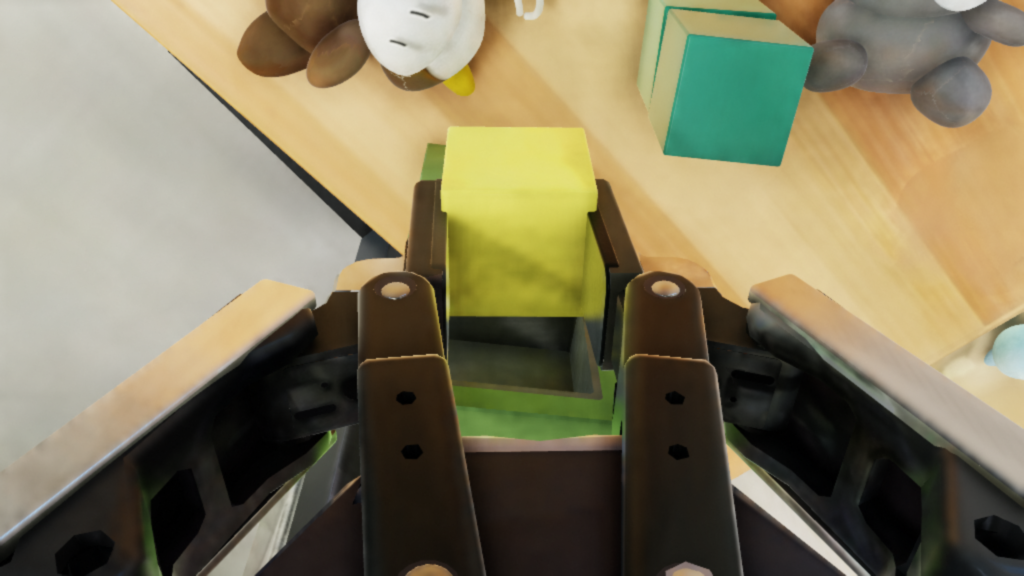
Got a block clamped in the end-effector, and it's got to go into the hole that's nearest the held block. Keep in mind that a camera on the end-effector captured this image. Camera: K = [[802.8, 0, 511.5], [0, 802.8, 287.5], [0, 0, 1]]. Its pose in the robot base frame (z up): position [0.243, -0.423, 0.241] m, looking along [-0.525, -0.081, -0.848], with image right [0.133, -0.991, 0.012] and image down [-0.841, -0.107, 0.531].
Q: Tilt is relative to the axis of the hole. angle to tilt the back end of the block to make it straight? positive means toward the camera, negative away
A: -4°

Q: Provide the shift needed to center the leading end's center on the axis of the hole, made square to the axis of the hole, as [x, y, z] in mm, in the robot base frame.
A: [0.0, 0.6, 10.5]

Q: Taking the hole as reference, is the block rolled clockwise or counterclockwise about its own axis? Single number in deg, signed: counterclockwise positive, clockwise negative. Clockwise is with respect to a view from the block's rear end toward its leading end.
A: +1

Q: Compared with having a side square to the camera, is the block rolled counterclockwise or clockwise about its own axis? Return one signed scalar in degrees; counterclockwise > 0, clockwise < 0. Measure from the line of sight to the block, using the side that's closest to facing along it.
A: +2

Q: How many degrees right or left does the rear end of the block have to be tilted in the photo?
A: 6° right.

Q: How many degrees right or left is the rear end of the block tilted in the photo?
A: 6° left.

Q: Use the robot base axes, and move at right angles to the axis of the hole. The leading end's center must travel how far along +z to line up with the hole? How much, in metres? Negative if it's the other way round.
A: +0.0105

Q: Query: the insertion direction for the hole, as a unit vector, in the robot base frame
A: [-1.00, 0.00, 0.00]

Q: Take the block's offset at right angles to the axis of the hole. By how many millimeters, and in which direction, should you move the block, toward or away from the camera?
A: 10.5 mm toward the camera

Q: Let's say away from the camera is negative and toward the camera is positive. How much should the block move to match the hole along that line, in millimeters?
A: +10.5 mm
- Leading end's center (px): [514, 277]
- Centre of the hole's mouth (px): [507, 335]
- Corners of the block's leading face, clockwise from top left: [451, 242], [575, 243], [587, 318], [445, 317]
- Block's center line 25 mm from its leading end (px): [517, 175]
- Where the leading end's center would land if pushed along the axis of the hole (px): [510, 308]
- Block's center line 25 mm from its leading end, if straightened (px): [531, 173]
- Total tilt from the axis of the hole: 7°
